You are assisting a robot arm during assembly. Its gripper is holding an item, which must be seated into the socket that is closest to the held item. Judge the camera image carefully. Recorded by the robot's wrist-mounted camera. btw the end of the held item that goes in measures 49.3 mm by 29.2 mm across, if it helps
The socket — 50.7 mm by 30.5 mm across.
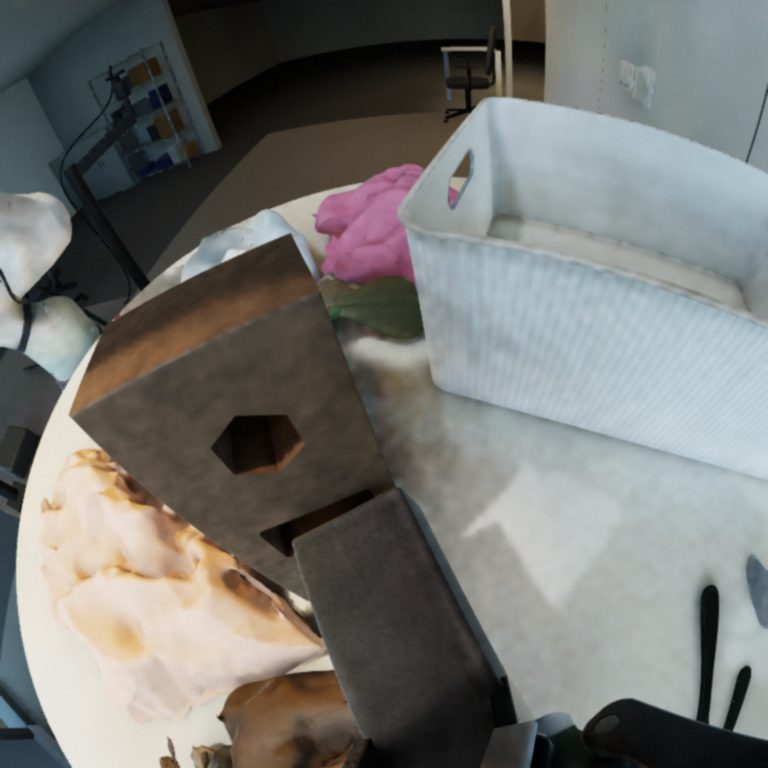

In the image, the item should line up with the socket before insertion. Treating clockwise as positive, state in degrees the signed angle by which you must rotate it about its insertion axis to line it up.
+11°

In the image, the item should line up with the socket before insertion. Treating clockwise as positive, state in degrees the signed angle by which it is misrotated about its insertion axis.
-11°

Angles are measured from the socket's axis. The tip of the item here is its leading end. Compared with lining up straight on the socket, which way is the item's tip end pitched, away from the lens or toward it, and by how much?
Toward the lens, 6°

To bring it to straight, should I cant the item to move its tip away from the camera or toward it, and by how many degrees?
Tip away from the camera, 6°

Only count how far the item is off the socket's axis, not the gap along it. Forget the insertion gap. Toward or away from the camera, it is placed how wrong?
Too much toward the camera

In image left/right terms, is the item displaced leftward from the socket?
No
